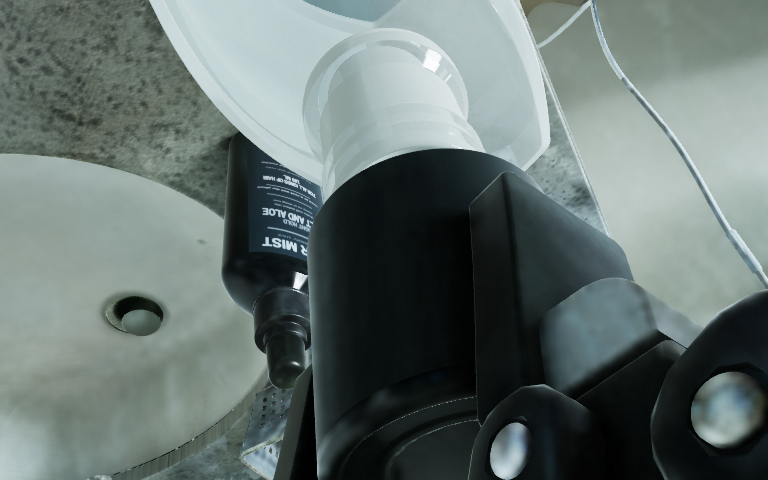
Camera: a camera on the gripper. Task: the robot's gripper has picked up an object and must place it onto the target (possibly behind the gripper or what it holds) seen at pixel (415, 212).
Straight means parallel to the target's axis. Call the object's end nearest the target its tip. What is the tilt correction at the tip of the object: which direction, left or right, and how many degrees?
Left, 4.7°

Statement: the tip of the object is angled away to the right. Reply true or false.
true

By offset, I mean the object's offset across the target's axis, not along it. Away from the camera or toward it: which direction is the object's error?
Toward the camera.

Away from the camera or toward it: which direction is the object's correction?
Away from the camera.

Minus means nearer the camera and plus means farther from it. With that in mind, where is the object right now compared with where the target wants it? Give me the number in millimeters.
-12.9 mm

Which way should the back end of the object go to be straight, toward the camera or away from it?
Toward the camera, by 4.2°.

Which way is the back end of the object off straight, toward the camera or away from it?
Away from the camera, by 4.2°.

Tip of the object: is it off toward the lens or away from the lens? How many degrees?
Toward the lens, 4.2°
